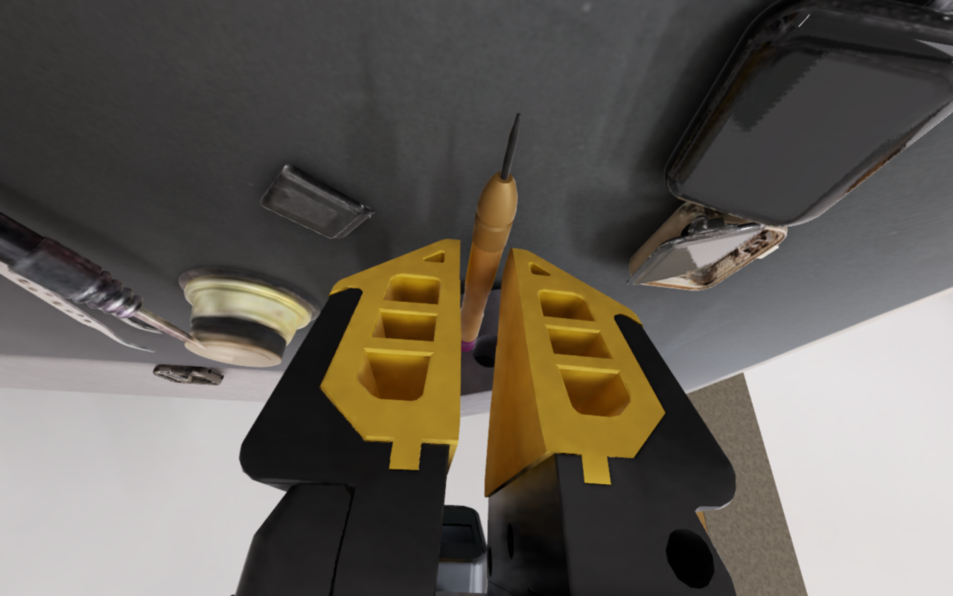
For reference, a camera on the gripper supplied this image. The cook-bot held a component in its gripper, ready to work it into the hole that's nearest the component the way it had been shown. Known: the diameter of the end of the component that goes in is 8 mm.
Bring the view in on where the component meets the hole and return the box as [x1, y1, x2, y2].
[390, 280, 520, 410]
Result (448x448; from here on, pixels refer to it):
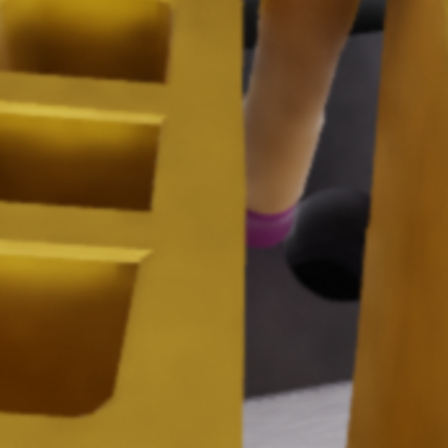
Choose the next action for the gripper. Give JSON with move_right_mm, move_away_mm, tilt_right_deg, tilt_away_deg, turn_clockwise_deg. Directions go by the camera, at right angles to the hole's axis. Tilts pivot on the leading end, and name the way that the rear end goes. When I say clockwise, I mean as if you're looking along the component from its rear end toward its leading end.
{"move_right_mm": 10.0, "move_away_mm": 0.2, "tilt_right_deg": -1, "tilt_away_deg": -5, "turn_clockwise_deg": 0}
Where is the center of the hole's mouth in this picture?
(342, 243)
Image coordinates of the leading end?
(258, 218)
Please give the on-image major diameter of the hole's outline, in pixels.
119
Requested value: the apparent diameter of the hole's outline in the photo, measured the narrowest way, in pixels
112
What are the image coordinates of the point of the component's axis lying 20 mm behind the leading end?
(277, 136)
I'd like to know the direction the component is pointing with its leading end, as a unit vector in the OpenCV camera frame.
[-0.12, 0.51, 0.85]
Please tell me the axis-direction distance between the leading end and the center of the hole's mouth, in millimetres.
1.6
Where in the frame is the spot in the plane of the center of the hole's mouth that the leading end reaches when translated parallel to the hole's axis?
(257, 222)
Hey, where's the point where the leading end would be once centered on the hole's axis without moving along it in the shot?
(344, 238)
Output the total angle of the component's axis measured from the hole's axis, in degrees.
5
